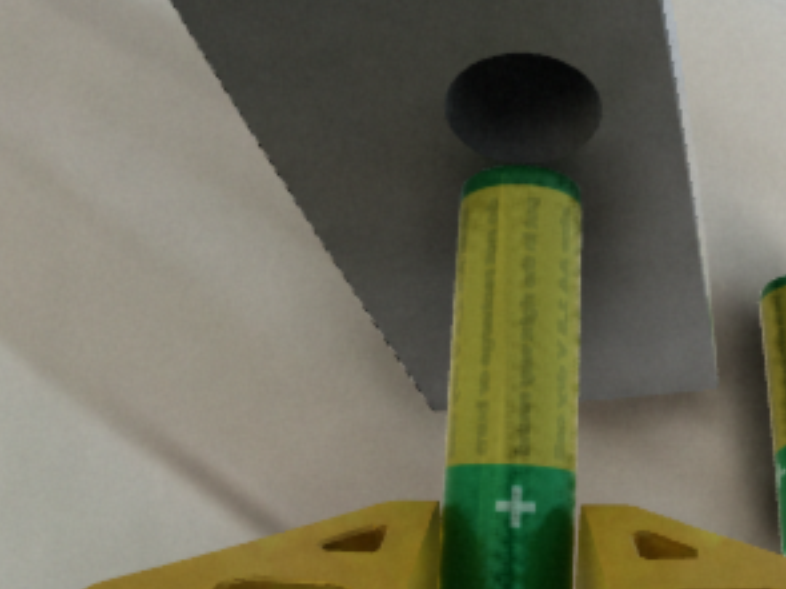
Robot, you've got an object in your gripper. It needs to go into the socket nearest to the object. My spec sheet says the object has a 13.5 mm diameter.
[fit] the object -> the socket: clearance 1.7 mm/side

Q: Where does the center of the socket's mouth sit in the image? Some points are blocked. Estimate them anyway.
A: (522, 111)
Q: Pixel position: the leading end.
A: (521, 184)
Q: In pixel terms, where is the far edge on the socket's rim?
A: (520, 163)
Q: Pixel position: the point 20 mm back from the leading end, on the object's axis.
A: (515, 356)
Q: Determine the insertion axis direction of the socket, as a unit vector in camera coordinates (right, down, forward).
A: [0.05, -0.80, 0.60]
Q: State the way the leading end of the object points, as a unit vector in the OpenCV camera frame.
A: [0.04, -0.93, 0.36]
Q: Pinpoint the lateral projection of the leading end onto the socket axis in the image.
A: (522, 126)
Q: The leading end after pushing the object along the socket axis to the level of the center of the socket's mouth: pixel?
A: (522, 168)
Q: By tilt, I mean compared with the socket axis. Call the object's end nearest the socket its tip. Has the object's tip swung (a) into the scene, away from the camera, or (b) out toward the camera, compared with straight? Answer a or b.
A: b
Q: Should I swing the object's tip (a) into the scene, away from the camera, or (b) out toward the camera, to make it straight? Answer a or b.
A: a
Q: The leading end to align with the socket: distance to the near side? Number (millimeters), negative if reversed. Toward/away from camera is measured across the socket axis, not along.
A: 9.4
